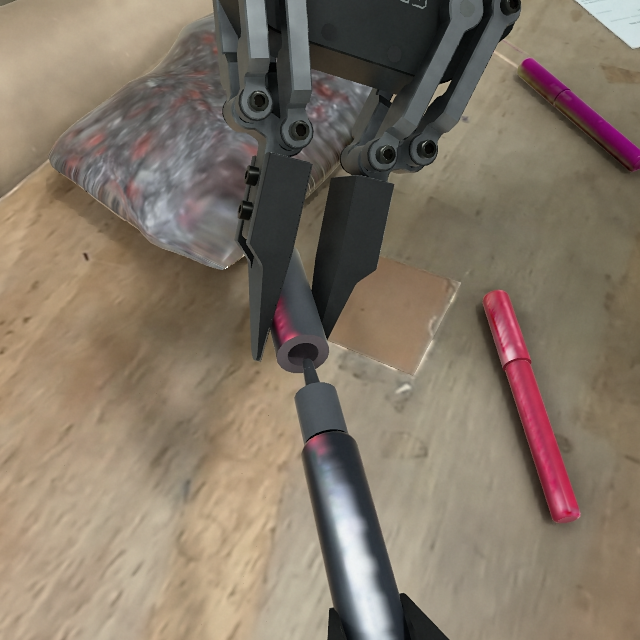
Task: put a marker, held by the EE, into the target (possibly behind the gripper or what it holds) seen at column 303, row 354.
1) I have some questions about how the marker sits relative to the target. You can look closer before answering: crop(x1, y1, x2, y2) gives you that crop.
crop(240, 320, 390, 470)
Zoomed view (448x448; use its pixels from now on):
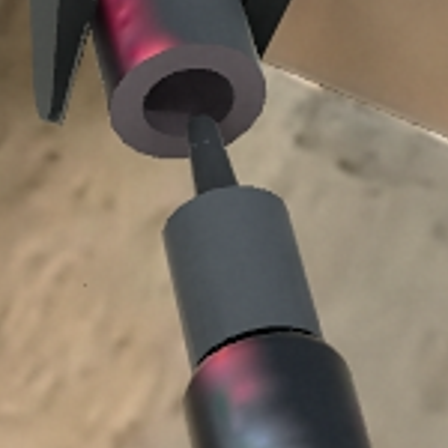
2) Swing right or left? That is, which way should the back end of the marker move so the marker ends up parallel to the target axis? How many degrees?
1 degree right
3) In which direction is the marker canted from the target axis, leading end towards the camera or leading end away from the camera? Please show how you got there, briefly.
Leading end at [200, 123]
30 mm back along its center line: [266, 392]
If it were straight, that would be at [268, 375]
The difference has a component of 16.8 px away from the camera
At about 7.11 px/mm, that's 16.8 / 7.11 = 2.4 mm
Its back end leans asin(2.4 / 30) = 5° that way, so its leading end points towards the camera
Answer: Towards
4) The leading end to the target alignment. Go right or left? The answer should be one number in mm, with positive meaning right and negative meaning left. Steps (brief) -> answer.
Leading end at [200, 123], target at [188, 102]
Gap along the axis ≈ 3.1 mm
Pushed straight in, it lands at [193, 100]
Its miss has a component of 5.6 px right
Scale that way ≈ 10.45 px/mm
Offset = 5.6 / 10.45 = 0.5 mm
Answer: -0.5
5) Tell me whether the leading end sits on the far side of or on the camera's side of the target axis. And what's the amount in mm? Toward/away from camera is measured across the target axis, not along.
0.1 mm to the camera's side
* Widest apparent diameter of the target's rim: 95 px
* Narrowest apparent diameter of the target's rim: 66 px
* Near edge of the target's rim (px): [179, 70]
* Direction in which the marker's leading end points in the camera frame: [-0.20, -0.71, 0.67]
